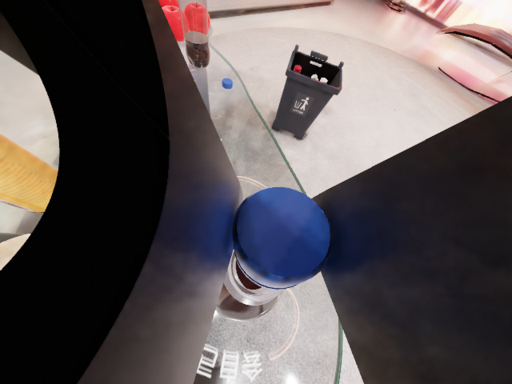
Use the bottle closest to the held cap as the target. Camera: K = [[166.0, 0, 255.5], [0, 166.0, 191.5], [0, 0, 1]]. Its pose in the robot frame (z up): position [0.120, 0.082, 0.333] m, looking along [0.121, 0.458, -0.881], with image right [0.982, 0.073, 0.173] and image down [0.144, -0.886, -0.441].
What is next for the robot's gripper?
Tilt the held cap's back end 7° right and 6° toward the bottom of the picture, pivoting on its leading end. Shift the held cap 3 mm left and 7 mm toward the bottom of the picture. Then slide it straight on.

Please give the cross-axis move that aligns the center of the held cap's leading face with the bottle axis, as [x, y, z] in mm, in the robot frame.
[-2.8, -6.8, 0.0]

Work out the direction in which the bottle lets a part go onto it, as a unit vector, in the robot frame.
[0.00, 0.00, -1.00]

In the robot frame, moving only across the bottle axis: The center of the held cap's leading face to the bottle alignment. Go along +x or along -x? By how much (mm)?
3 mm -x
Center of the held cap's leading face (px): (274, 243)
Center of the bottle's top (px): (262, 263)
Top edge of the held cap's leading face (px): (271, 208)
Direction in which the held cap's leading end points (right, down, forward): [-0.05, 0.54, 0.84]
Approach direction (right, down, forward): [-0.17, 0.44, 0.88]
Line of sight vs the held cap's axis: 18°

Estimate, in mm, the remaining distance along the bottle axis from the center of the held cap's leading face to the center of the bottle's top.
Can't tell exactly from nearly end-on: roughly 2 to 13 mm. A look from the side would help.
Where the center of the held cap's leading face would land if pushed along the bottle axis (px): (269, 246)
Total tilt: 9°
